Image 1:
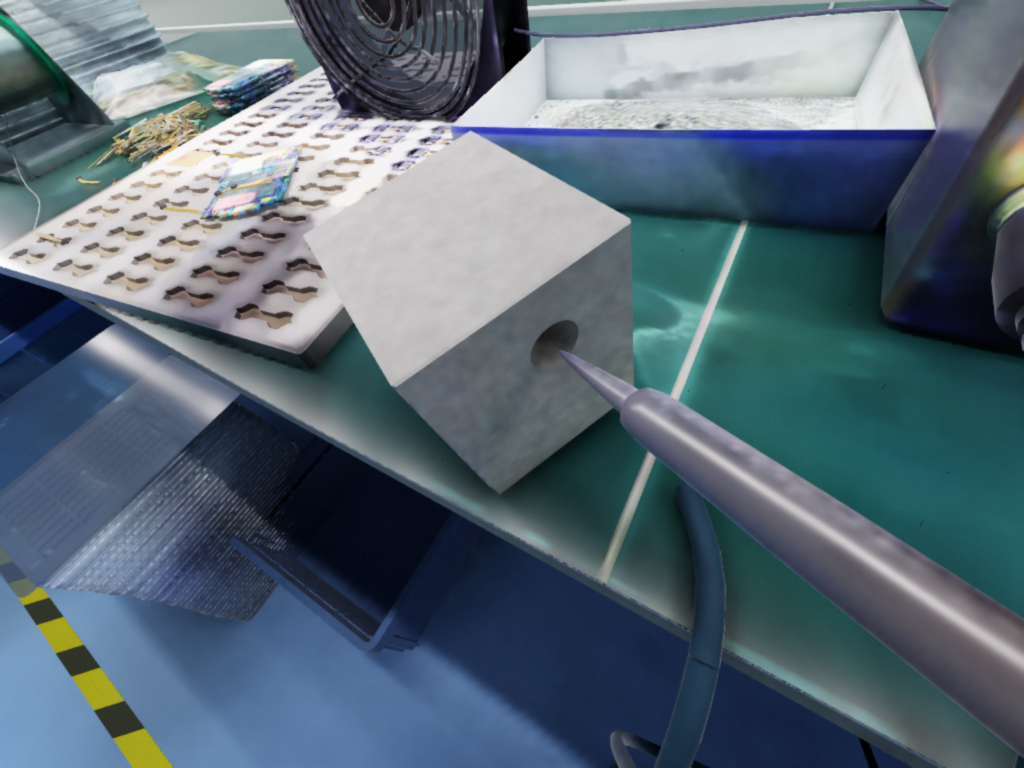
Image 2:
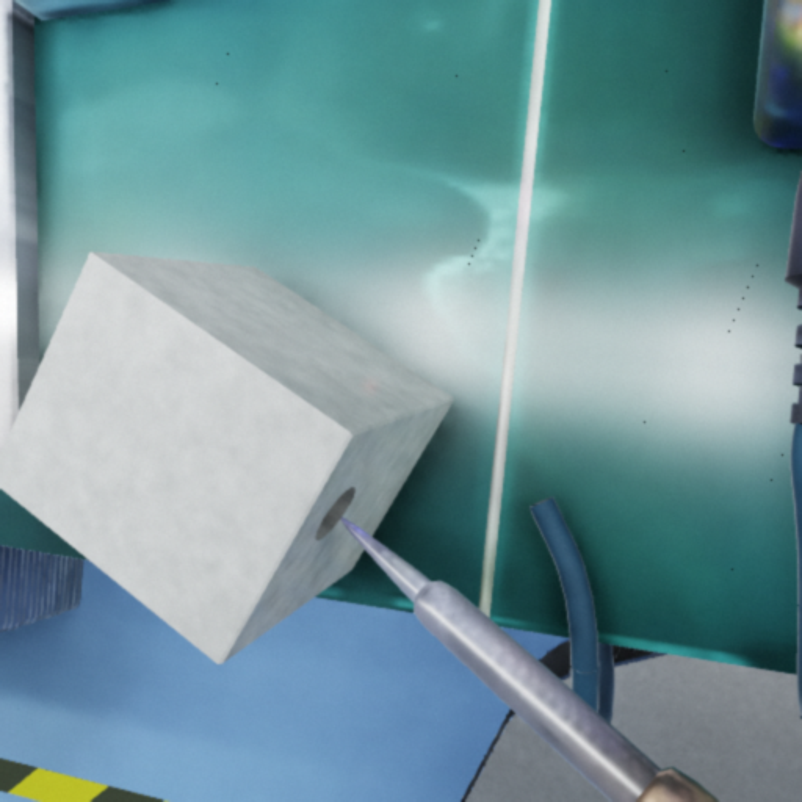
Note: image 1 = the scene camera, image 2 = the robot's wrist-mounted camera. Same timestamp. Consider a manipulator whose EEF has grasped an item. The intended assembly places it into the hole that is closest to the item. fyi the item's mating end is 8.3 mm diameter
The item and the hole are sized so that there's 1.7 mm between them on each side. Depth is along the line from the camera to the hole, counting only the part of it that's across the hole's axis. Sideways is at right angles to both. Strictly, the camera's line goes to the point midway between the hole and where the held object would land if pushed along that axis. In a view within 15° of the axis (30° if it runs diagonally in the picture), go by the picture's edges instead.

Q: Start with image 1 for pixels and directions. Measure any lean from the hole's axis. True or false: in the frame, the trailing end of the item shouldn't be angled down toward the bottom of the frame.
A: False
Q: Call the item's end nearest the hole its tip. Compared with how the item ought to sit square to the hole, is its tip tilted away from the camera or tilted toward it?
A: Away from the camera
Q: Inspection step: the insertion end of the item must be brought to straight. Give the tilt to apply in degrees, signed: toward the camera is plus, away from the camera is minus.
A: 14°
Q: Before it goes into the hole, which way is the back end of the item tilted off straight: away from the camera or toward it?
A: The back end is tilted 14° toward the camera.
